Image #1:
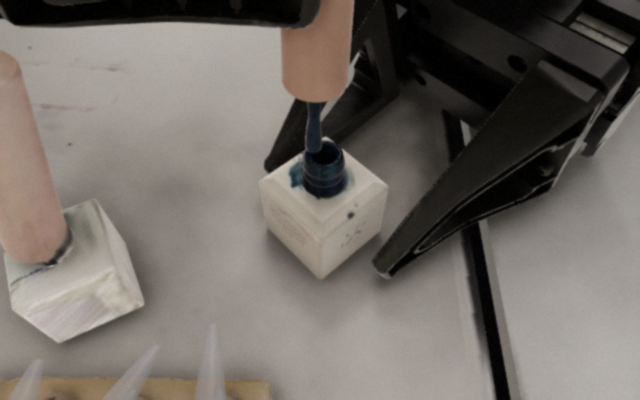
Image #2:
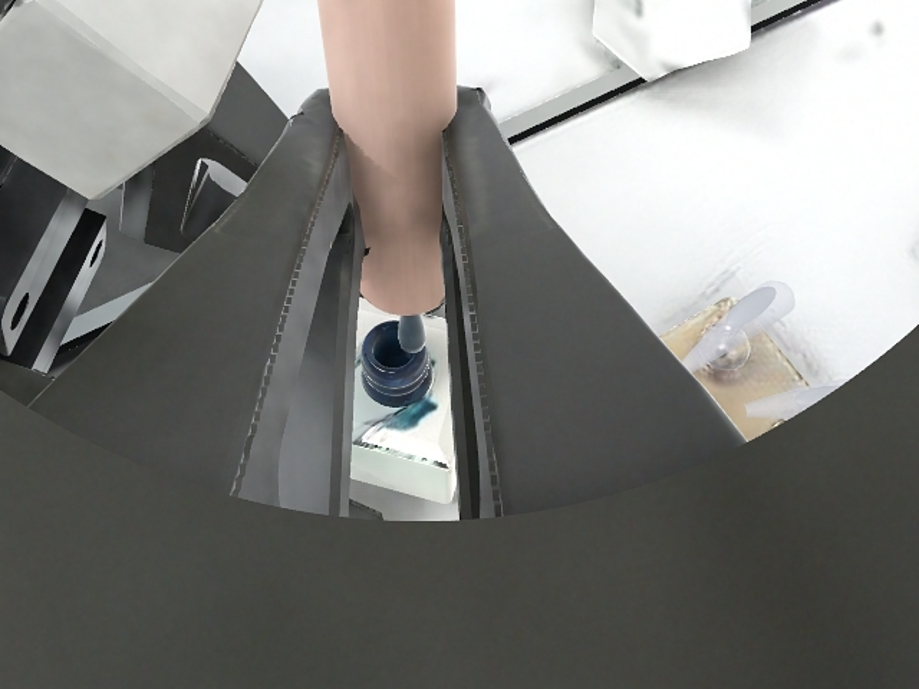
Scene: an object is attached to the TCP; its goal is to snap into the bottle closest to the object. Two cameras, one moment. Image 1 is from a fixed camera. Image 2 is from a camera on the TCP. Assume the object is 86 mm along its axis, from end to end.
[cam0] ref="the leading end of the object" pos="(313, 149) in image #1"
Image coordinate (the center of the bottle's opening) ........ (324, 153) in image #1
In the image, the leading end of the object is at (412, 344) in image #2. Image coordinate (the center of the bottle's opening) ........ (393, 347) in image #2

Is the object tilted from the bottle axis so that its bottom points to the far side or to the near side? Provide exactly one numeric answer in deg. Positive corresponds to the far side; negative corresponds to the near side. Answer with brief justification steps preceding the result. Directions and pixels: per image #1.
If it were straight, the object would be seen about 42° from end-on
It's seen about 41° from end-on
Its top leans 42 - 41 = 1° to the near side, so its bottom points to the far side
Final answer: +1

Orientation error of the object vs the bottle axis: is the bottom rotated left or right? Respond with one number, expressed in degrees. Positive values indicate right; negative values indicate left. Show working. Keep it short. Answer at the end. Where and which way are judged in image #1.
Bottom at (313, 149)
30 mm back along its center line: (315, 62)
If it were straight, that would be at (312, 61)
The difference has a component of 3.3 px right
At about 4.42 px/mm, that's 3.3 / 4.42 = 0.7 mm
Its top leans asin(0.7 / 30) = 1° that way, so its bottom points left
Final answer: -1
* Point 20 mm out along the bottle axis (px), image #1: (324, 101)
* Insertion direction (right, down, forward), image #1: [0.00, 0.58, 0.81]
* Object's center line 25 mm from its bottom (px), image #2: (407, 270)
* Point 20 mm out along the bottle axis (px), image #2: (387, 295)
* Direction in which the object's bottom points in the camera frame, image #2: [-0.01, 0.44, 0.90]
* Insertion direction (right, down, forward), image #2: [-0.01, 0.41, 0.91]
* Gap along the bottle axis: 4.1 mm
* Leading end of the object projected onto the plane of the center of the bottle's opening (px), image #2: (413, 354)
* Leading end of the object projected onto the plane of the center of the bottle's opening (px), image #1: (313, 159)

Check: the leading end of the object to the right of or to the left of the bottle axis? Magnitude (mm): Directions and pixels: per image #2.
3.4 mm right
